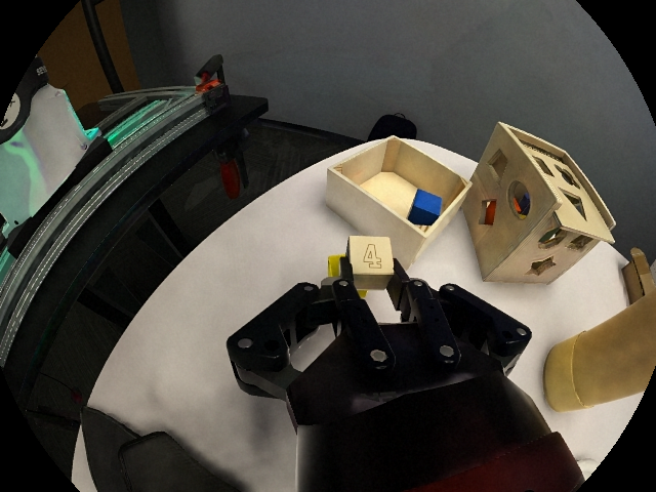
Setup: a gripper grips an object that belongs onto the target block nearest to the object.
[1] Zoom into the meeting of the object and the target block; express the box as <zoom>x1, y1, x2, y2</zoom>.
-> <zoom>280, 210, 420, 350</zoom>
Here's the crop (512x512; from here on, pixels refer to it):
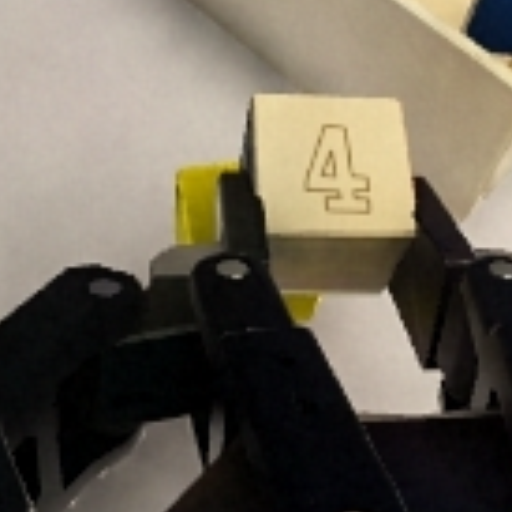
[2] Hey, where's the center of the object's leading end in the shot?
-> (309, 230)
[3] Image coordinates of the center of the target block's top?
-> (253, 217)
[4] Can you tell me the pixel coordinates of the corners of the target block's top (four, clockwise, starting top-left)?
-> (175, 165), (305, 151), (336, 271), (195, 289)
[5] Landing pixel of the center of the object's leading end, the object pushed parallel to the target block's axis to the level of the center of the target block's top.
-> (305, 243)
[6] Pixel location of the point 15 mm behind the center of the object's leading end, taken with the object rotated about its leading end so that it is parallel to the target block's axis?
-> (321, 194)
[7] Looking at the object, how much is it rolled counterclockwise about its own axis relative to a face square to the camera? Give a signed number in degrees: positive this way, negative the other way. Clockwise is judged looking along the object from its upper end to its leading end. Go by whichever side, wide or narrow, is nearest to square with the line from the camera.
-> 21
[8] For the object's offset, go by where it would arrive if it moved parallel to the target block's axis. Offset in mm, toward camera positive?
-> 3 mm
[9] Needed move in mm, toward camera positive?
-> -3 mm
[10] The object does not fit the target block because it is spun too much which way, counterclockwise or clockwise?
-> clockwise
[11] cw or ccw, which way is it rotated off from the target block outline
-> cw
